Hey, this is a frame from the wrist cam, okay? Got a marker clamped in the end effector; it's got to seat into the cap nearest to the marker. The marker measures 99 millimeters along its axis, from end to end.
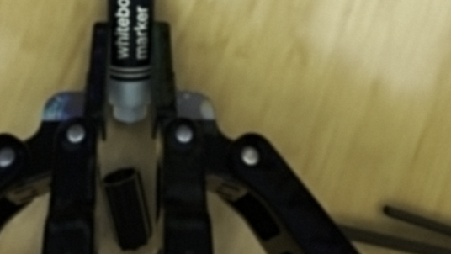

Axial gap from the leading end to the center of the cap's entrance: 18.4 mm
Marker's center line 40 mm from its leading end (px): [130, 27]
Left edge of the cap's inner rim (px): [102, 181]
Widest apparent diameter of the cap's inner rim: 34 px
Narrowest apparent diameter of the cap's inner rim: 12 px
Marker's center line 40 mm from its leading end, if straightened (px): [106, 28]
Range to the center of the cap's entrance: 16.4 cm

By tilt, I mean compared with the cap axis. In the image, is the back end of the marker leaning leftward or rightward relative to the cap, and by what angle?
Rightward, 13°

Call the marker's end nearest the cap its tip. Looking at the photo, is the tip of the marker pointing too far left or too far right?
It's pointing too far left.

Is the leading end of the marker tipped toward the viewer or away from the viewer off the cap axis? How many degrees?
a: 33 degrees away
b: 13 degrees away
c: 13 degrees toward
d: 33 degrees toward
b

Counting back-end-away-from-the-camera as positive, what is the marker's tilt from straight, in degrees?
-13 degrees
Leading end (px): [129, 124]
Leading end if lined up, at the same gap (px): [108, 130]
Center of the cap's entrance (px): [119, 175]
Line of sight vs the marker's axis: 64 degrees
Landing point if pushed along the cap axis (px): [140, 169]
